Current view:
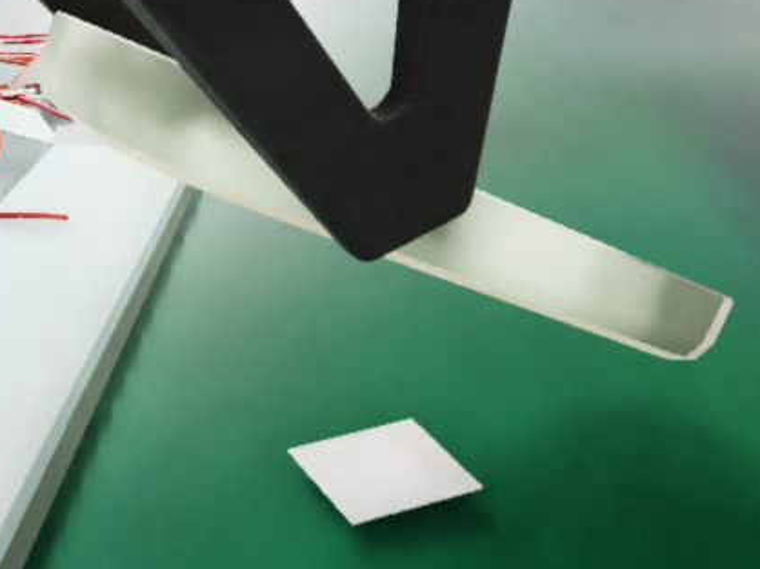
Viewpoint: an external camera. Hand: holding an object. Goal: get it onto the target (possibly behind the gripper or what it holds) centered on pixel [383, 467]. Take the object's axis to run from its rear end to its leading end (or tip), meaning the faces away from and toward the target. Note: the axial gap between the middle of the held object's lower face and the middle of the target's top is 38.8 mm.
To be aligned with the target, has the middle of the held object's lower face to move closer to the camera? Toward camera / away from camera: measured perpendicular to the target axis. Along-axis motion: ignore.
no
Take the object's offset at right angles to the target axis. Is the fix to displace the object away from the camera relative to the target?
Yes
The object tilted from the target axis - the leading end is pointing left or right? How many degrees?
left, 23.0 degrees
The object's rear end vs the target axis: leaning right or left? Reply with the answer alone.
right
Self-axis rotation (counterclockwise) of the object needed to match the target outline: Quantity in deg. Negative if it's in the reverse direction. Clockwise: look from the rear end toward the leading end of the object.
+0.3
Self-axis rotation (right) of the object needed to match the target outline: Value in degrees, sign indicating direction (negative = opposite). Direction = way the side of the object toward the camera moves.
+0.3
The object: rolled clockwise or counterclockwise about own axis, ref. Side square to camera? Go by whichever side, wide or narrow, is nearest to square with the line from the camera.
counterclockwise
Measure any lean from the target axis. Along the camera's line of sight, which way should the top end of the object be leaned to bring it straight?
Toward the camera
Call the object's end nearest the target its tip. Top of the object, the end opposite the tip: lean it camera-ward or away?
Camera-ward
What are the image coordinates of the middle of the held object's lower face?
(386, 239)
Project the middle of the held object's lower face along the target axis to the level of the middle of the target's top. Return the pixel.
(386, 472)
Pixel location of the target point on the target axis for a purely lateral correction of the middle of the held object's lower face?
(382, 235)
